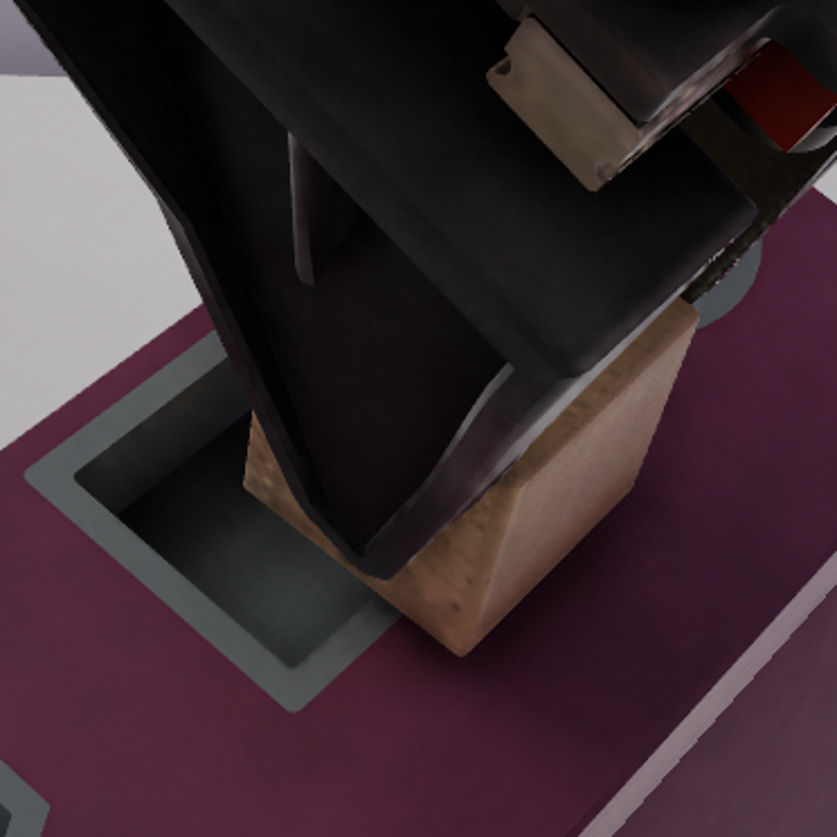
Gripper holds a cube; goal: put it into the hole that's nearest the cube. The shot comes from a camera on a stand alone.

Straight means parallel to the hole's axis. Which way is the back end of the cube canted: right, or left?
It's canted left.

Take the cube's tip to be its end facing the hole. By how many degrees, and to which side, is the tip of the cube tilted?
2.9° to the right

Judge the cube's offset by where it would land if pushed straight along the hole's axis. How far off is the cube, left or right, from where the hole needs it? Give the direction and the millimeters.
15.9 mm right

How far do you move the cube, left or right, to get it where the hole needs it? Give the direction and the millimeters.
15.9 mm left

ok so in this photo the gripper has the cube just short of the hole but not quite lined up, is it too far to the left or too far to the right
too far to the right

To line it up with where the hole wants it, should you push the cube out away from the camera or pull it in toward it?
Pull in
